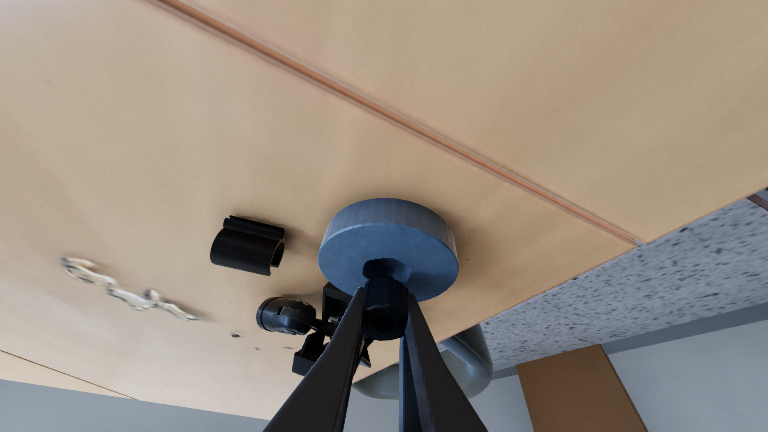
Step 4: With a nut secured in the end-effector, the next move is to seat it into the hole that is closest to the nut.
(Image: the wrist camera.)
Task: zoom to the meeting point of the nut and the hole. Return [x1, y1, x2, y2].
[310, 230, 430, 350]
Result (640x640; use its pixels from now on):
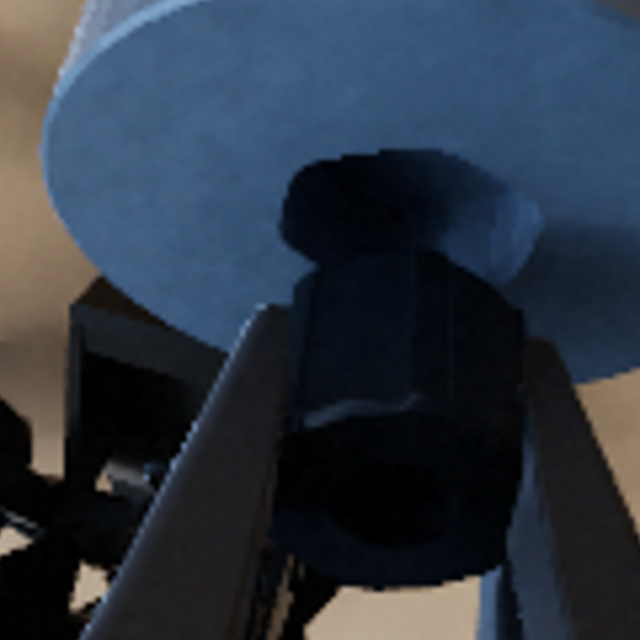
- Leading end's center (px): (401, 336)
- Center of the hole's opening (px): (408, 227)
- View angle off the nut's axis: 47°
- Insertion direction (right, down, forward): [0.09, -0.69, 0.72]
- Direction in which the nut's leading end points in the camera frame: [0.04, -0.48, 0.88]
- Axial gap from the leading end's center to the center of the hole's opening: 7.5 mm
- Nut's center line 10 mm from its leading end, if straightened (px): (390, 457)
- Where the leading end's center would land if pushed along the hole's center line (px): (408, 256)
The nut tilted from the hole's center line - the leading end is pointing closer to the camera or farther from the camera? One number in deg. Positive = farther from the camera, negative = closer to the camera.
16
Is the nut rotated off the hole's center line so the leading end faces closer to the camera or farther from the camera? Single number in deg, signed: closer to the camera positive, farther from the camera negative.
-16
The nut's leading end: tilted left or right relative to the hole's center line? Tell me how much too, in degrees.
2° left
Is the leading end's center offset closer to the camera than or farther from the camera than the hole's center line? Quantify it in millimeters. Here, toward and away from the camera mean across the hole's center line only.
4.6 mm farther
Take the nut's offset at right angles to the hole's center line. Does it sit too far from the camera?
Yes.
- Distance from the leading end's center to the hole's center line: 4.6 mm
